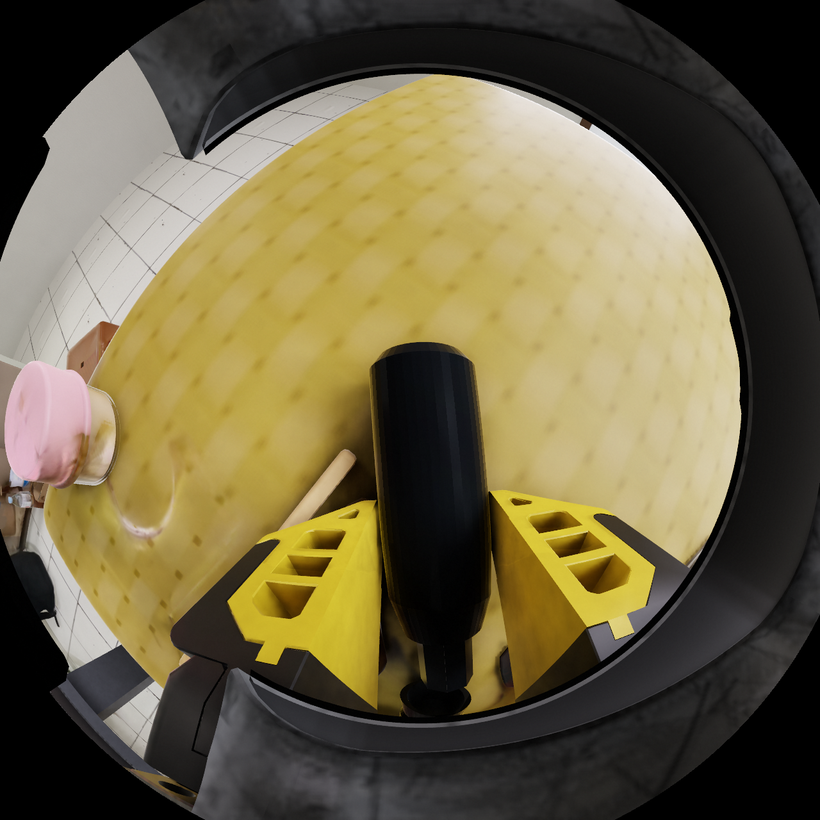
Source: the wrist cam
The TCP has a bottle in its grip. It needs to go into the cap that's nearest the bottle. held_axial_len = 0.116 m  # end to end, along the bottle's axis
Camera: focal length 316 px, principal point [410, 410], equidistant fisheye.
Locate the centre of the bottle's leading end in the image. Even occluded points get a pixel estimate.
[446, 677]
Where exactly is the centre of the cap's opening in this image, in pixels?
[435, 696]
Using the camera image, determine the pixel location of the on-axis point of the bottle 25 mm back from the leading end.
[443, 623]
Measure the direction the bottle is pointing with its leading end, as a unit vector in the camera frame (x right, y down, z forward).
[0.08, 0.98, -0.16]
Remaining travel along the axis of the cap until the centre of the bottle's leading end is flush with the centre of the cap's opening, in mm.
9 mm
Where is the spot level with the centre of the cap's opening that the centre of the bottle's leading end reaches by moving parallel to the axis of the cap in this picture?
[443, 694]
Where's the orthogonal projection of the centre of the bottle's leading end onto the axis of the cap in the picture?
[439, 679]
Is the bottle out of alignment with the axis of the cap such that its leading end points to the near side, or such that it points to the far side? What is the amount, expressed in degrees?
3 deg to the far side
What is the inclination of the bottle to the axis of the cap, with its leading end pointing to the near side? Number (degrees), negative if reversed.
-3
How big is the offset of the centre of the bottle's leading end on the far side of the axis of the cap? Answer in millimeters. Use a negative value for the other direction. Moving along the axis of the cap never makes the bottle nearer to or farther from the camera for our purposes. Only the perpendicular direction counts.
2
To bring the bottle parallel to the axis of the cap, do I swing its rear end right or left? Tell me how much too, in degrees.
11 deg right
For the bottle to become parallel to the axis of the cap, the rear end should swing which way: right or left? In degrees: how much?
11 deg right
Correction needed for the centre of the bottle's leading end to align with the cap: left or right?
Left
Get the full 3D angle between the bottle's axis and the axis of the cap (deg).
11
